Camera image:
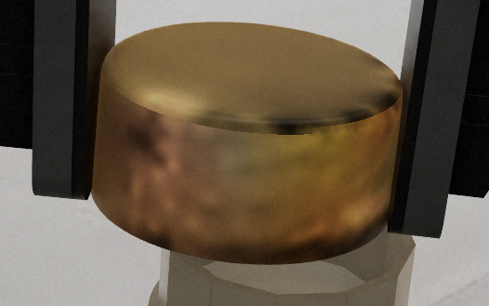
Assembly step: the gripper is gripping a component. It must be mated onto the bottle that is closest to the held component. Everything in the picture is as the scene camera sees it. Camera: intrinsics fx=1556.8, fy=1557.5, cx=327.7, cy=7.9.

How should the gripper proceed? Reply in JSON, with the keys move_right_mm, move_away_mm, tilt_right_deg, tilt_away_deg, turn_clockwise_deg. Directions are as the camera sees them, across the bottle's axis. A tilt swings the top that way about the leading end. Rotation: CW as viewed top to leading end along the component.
{"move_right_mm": 6.9, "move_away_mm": 1.9, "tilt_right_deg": -1, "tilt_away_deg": -5, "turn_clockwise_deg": 0}
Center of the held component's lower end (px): (241, 196)
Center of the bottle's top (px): (289, 230)
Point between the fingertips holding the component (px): (246, 148)
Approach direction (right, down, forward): [-0.09, 0.92, 0.38]
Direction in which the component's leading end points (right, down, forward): [-0.11, 0.95, 0.30]
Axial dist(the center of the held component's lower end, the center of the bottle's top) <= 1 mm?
No
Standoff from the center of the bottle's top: 5.7 mm
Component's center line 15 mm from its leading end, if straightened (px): (249, 96)
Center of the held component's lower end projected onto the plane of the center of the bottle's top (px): (238, 233)
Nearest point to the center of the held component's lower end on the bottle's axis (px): (293, 193)
